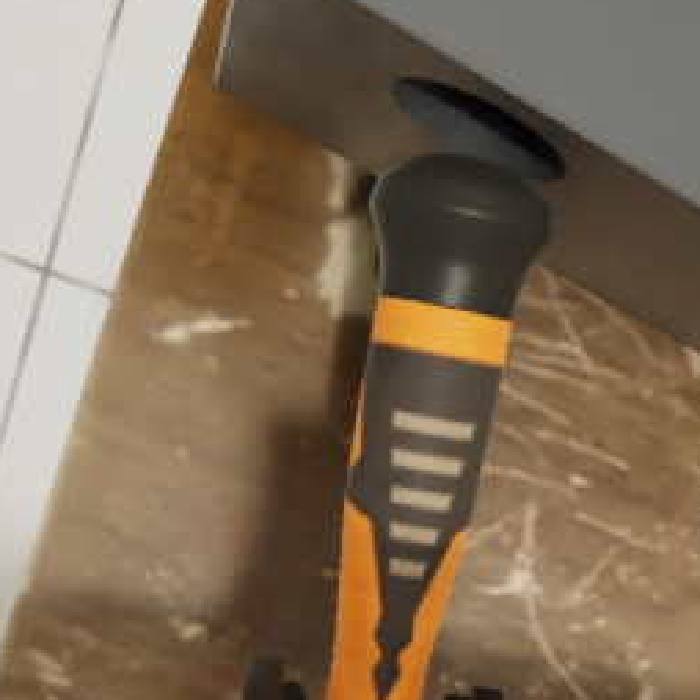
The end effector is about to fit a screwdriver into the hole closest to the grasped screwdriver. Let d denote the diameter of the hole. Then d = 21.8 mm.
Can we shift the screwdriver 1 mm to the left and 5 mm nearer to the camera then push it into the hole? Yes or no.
No. That move goes the wrong way. Tilt the screwdriver's back end 14 degrees to the left and 5 degrees nearer to the camera, pivoting on its leading end. Shift the screwdriver 1 mm to the left and 5 mm further from the camera. Then guide it straight in.
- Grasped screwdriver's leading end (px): (473, 157)
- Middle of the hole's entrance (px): (478, 131)
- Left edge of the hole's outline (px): (390, 86)
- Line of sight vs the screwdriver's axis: 81 degrees
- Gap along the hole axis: 4 mm
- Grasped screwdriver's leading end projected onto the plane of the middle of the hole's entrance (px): (489, 121)
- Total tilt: 15 degrees
